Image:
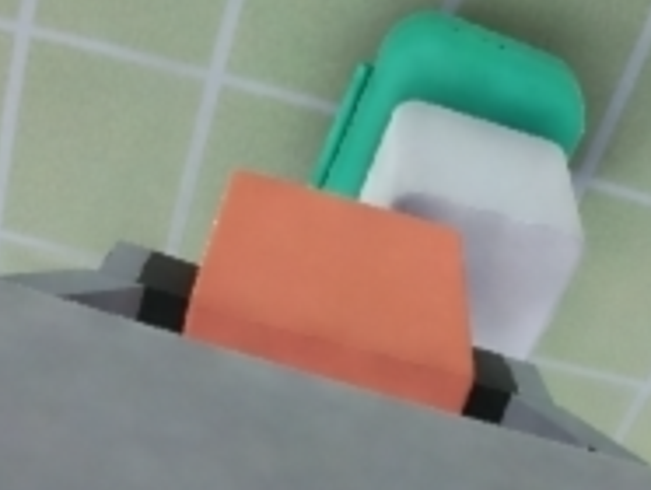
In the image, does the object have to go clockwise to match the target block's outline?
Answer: Yes.

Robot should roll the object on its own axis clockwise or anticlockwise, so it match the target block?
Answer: clockwise

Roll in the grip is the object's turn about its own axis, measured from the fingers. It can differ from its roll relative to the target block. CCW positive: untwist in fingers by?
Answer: -4°

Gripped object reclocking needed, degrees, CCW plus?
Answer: -4°

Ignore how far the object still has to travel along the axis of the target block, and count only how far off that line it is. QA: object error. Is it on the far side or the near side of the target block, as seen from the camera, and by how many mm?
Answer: Near side, 6 mm

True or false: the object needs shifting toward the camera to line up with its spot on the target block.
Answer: False

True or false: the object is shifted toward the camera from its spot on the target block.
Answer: True

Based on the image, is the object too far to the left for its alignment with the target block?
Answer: Yes

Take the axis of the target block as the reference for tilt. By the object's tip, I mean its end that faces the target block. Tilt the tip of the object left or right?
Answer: Left

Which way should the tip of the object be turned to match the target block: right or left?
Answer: Left
